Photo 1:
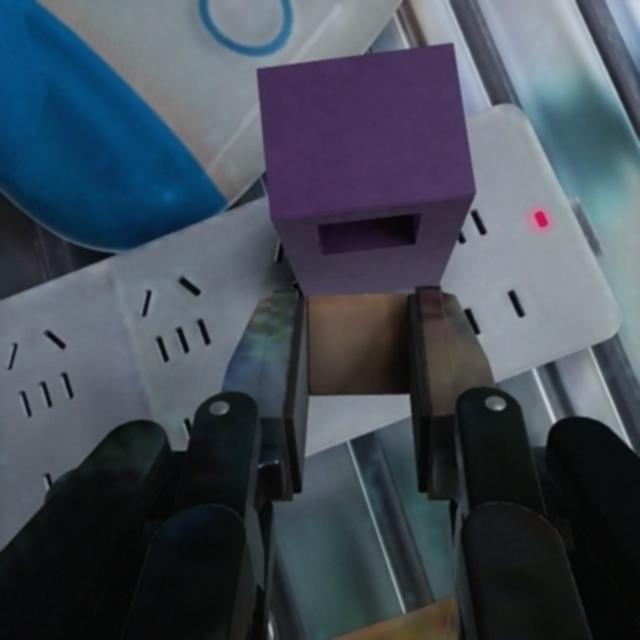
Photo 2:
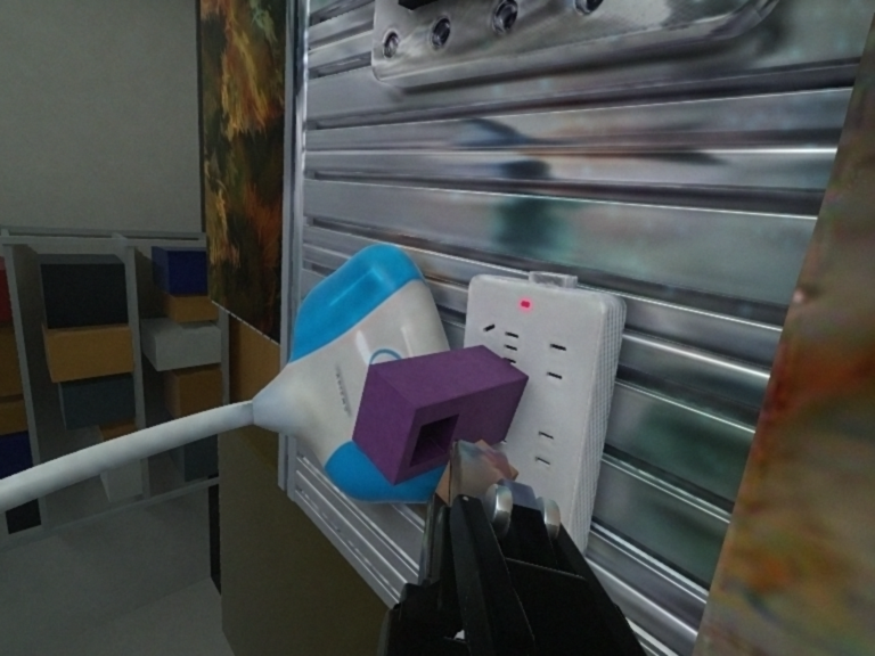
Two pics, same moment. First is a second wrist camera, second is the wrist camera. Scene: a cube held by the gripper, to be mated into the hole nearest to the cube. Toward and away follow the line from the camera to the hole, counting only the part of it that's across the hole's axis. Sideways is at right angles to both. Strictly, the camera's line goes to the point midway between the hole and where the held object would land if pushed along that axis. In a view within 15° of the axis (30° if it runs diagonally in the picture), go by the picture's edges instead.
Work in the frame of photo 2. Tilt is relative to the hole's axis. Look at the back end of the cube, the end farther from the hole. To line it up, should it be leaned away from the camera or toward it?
Toward it
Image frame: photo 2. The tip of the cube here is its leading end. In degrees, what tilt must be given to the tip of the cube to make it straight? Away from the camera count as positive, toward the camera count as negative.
+7.7°
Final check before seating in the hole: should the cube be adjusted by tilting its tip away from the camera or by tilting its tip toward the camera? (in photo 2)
It should be adjusted by tilting its tip 7.7° away from the camera.
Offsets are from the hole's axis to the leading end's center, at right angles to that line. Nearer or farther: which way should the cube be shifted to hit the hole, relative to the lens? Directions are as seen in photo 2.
Nearer
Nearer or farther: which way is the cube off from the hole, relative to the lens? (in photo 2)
Farther
